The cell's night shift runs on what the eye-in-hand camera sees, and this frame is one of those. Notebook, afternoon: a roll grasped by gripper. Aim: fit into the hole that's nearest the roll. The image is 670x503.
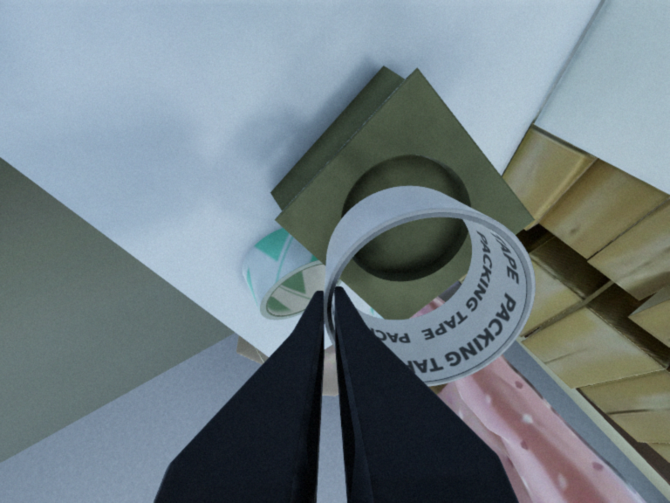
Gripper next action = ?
Swing the roll's back end 2° up in the image, pivoting on its leading end. Shift the roll 9.2 mm right and 13.3 mm up in the image. Then push it straight in.
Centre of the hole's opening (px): (405, 223)
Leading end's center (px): (401, 262)
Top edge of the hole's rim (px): (411, 154)
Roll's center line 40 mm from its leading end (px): (423, 302)
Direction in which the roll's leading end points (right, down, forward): [0.00, -0.38, 0.92]
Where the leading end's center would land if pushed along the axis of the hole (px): (390, 242)
